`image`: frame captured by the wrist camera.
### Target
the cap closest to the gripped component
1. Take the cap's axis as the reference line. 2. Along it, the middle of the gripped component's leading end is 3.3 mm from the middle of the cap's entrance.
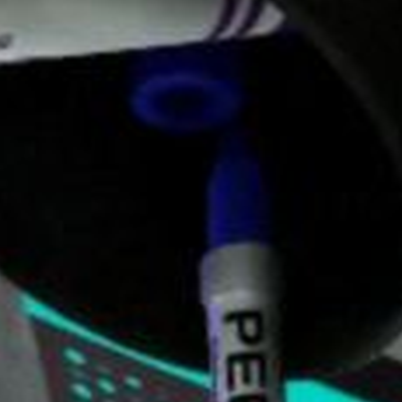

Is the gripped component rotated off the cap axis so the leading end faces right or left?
left
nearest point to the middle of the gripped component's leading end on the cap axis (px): (182, 125)
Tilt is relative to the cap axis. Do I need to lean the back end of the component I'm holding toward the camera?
No.
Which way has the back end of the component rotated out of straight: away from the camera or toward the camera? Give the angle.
Toward the camera, 6°
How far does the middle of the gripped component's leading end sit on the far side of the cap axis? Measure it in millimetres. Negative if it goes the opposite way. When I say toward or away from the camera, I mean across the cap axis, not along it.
-1.1
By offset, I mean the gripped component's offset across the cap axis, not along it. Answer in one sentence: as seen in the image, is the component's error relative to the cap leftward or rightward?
Its error is rightward.
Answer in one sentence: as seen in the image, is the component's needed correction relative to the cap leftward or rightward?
Its needed correction is leftward.
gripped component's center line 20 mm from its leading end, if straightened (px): (226, 252)
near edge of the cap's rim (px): (184, 86)
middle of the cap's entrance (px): (183, 104)
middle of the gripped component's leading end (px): (233, 123)
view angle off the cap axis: 60°
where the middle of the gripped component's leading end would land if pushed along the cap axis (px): (234, 101)
